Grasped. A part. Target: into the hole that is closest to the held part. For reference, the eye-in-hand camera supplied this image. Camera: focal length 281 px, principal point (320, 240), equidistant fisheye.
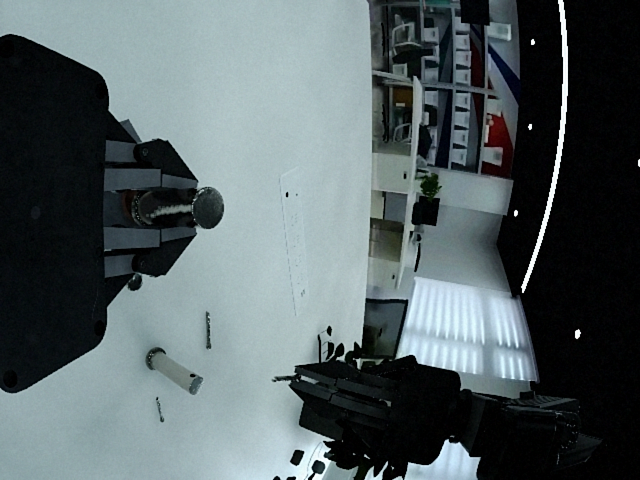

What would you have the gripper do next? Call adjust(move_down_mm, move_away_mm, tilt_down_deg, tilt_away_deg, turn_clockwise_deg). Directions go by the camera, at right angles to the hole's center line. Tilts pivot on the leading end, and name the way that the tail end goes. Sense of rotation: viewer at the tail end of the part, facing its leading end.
adjust(-4.8, 2.4, 4, 7, 0)
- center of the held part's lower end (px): (148, 207)
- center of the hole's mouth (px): (142, 199)
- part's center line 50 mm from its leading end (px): (191, 207)
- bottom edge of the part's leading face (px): (146, 228)
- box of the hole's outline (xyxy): [125, 178, 158, 219]
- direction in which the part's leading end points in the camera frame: [-0.87, -0.09, 0.48]
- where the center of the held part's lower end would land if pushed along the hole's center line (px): (138, 205)
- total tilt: 8.1°
